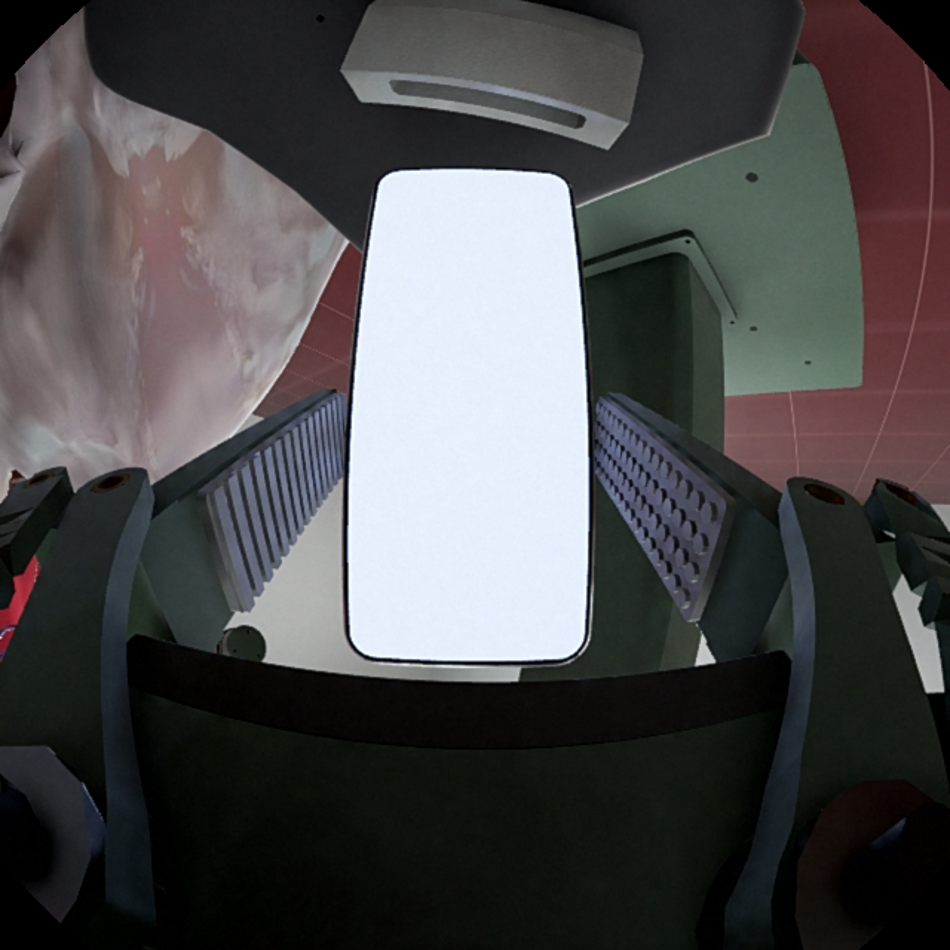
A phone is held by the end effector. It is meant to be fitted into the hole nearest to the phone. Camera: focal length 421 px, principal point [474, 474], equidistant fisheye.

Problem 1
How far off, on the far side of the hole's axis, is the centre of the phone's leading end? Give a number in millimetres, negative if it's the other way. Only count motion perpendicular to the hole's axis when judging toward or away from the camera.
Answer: -0.6
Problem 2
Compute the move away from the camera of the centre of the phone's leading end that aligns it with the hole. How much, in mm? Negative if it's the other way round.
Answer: 0.6
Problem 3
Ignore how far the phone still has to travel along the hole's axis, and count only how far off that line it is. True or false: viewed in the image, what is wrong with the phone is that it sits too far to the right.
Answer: True
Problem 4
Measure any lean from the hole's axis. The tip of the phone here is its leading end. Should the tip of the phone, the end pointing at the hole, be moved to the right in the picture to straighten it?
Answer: Yes
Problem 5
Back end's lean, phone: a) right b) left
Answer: a
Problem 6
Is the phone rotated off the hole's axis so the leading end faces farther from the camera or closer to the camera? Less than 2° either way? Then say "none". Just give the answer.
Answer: Farther
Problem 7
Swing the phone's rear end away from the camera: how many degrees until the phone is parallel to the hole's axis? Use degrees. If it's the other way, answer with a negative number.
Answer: 27
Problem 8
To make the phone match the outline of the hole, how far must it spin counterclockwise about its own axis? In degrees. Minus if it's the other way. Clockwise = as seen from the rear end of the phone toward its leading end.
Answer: -1
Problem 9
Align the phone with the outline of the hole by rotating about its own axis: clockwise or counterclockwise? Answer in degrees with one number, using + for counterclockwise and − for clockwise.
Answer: -1
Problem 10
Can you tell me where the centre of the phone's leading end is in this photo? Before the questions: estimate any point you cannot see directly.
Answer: [473, 172]
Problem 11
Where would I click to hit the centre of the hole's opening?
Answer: [486, 99]
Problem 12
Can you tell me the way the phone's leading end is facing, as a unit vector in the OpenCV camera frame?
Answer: [0.01, -1.00, 0.07]
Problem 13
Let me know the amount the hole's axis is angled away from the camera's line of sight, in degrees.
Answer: 61
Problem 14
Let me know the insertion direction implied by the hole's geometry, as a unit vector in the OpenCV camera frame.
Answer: [0.24, -0.90, -0.36]
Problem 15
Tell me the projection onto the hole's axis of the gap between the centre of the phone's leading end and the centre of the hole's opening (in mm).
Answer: 33.0
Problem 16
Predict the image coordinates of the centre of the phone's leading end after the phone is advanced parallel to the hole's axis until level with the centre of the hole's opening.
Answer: [495, 100]
